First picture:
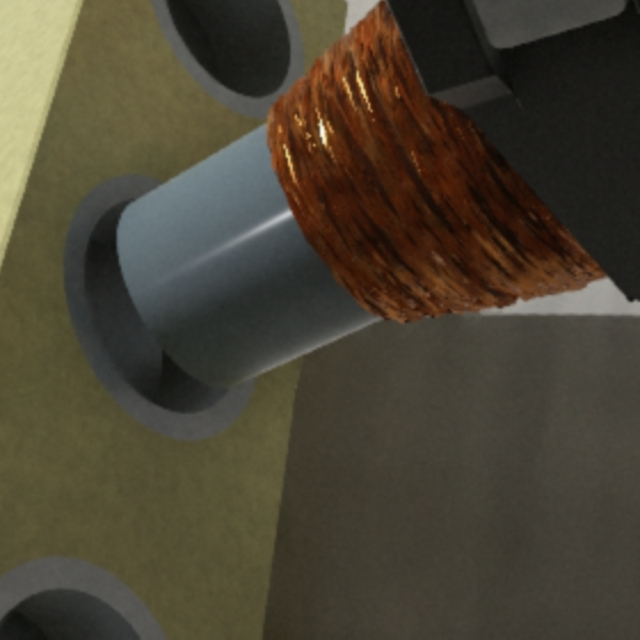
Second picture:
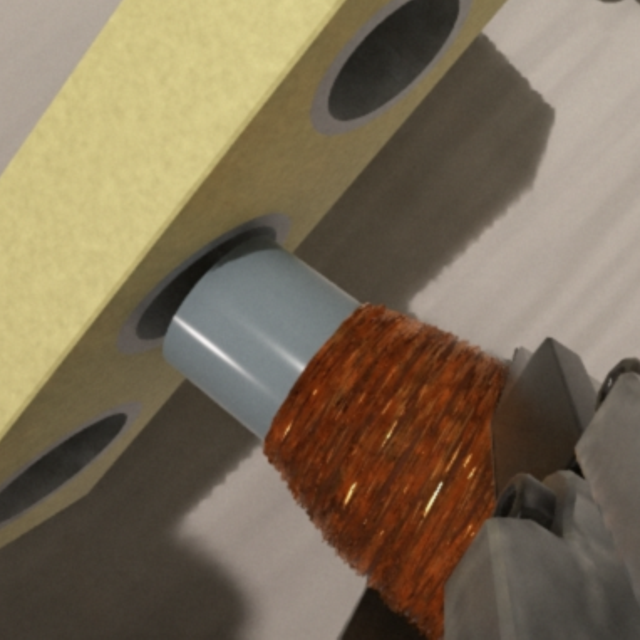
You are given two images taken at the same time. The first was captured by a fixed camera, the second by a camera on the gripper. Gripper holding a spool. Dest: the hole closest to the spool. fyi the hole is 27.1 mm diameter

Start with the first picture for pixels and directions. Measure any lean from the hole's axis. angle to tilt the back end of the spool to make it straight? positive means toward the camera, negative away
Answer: +10.9°

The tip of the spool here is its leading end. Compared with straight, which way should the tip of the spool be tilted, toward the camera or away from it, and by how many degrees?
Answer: Away from the camera, 10.9°

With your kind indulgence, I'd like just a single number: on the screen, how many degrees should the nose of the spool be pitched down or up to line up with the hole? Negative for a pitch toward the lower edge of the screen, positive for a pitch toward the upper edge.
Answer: +6.7°

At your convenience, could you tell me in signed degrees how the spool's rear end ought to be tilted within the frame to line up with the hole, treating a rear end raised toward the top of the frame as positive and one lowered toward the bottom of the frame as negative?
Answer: -6.7°

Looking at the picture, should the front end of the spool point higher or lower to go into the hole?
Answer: higher
